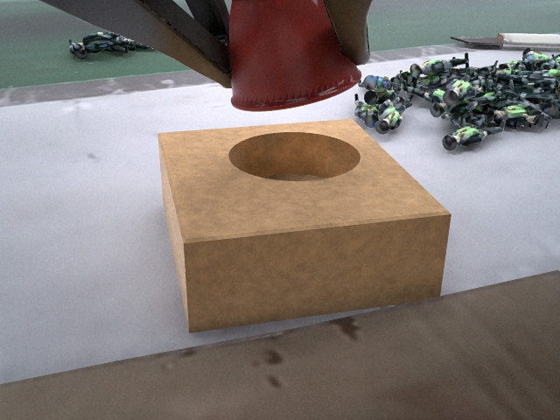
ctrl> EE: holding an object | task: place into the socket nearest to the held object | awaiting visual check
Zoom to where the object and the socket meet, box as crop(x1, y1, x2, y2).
crop(150, 0, 410, 260)
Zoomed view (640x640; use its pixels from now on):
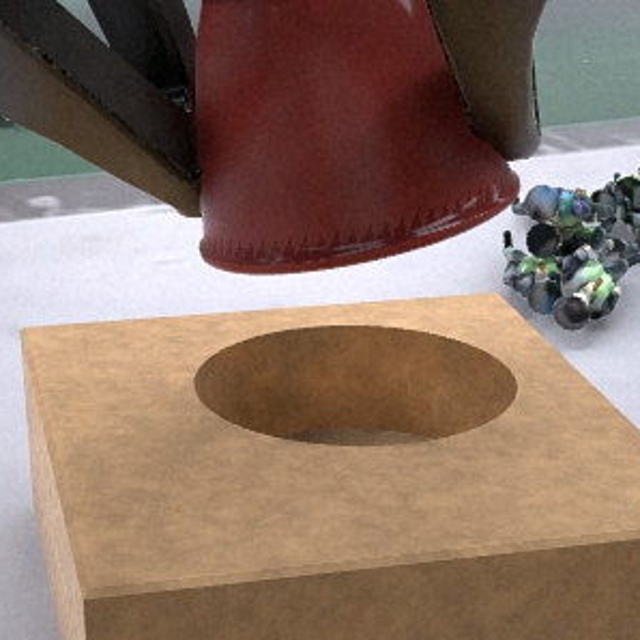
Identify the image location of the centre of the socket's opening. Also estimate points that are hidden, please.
[355, 380]
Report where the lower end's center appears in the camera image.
[359, 221]
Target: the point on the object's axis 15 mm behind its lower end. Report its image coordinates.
[333, 95]
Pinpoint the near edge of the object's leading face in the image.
[357, 265]
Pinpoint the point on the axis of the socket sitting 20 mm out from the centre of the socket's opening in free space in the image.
[358, 223]
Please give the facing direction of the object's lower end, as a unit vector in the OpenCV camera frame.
[0.21, 0.89, 0.39]
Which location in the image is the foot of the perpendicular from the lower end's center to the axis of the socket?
[358, 220]
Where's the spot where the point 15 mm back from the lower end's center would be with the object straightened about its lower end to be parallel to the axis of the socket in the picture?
[362, 93]
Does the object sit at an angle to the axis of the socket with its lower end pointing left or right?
right
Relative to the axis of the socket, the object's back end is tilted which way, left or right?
left
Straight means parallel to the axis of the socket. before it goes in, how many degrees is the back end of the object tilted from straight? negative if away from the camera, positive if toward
-2.3°
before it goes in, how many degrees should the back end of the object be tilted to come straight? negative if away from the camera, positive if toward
+2.3°
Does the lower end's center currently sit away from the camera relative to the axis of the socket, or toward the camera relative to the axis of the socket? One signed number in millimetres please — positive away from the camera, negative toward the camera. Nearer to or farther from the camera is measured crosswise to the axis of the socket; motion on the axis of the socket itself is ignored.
-0.3
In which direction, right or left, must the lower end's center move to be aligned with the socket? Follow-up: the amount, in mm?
0.2 mm left
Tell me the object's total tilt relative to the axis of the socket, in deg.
12.9
